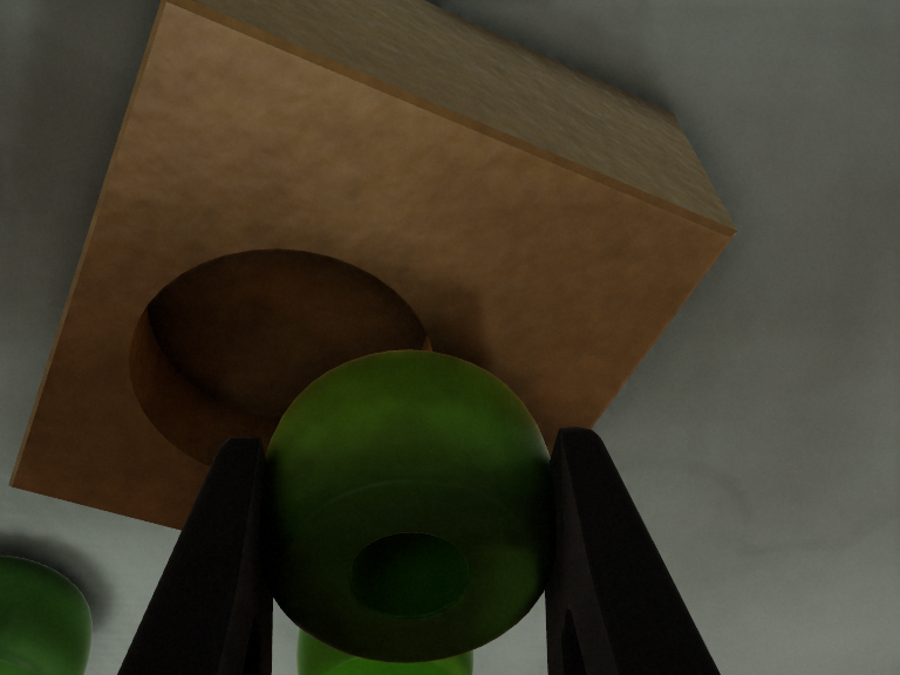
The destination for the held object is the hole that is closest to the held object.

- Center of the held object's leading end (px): (406, 445)
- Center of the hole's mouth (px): (284, 376)
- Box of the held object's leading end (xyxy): [281, 341, 530, 535]
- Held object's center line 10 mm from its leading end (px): (408, 511)
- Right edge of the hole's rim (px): (434, 380)
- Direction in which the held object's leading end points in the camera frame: [-0.05, -0.55, 0.84]
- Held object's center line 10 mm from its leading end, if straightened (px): (409, 517)
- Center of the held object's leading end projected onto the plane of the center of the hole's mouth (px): (404, 402)
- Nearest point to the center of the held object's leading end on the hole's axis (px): (280, 419)
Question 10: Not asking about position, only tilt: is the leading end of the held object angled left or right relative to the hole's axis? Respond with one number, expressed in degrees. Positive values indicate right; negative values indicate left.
1
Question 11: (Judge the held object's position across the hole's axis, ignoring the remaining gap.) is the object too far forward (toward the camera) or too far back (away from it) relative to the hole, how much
too far back, 3.3 mm
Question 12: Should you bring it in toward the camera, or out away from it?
In toward the camera
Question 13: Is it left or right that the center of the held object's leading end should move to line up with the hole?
Left
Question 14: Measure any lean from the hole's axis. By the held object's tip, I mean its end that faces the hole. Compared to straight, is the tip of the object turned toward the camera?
No
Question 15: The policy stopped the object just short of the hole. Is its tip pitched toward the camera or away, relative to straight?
Its tip is pitched away from the camera.
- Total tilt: 4 degrees
